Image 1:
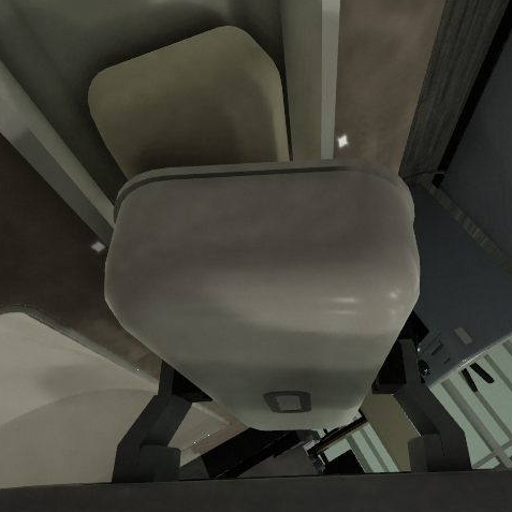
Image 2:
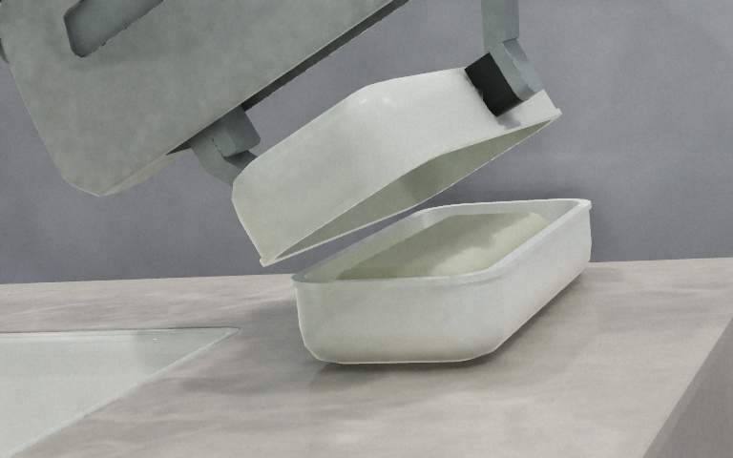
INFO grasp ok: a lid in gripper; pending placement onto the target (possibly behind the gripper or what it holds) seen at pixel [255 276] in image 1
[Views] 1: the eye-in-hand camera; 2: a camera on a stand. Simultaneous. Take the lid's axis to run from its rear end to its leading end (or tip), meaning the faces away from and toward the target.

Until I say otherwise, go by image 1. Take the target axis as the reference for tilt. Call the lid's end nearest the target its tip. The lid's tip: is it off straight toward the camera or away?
Away, by 6°.
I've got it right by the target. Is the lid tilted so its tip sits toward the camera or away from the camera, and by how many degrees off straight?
Tip away from the camera, 6°
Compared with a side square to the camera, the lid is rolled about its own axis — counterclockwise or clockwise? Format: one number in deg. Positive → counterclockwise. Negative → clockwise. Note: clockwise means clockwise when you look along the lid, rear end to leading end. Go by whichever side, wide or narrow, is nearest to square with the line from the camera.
5
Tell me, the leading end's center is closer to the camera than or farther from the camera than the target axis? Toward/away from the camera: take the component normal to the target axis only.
farther
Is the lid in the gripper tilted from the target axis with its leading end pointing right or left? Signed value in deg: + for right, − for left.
27
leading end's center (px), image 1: [288, 335]
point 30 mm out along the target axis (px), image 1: [294, 341]
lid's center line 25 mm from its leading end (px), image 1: [289, 397]
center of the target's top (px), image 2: [444, 237]
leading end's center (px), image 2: [426, 182]
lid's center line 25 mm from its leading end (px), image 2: [386, 115]
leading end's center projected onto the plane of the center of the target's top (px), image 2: [432, 246]
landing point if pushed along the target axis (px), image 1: [265, 297]
